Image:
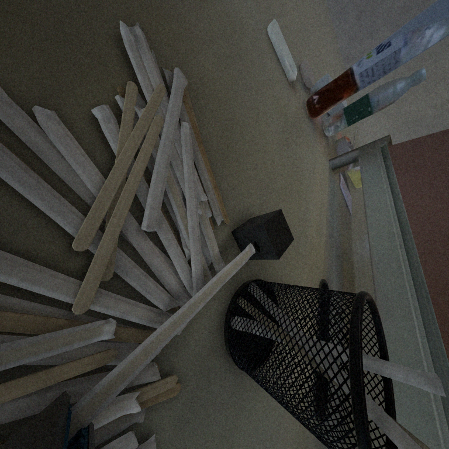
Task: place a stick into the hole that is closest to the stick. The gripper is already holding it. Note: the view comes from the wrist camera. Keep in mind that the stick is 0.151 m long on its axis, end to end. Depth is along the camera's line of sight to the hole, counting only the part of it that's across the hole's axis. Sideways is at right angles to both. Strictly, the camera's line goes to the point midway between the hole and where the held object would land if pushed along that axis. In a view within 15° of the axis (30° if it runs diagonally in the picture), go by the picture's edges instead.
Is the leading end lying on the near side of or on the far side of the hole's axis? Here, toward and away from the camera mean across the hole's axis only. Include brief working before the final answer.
Leading end at x=253, y=247, hole at x=257, y=246
Gap along the axis ≈ 7.4 mm
Pushed straight in, it lands at x=257, y=243
Its miss has a component of 2.4 px to the near side
Scale that way ≈ 0.72 px/mm
Offset = 2.4 / 0.72 = 3.3 mm
So: near side
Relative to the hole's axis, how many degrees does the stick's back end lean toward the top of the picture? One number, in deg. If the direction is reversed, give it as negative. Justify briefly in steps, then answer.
Leading end at x=253, y=247
50 mm back along its center line: x=215, y=283
If it were straight, that would be at x=215, y=283
The difference has a component of 0.5 px toward the bottom of the picture
At about 1.45 px/mm, that's 0.5 / 1.45 = 0.3 mm
Its back end leans asin(0.3 / 50) = 0° that way
So: 0
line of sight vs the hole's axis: 46 deg
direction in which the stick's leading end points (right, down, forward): [0.66, -0.41, 0.63]
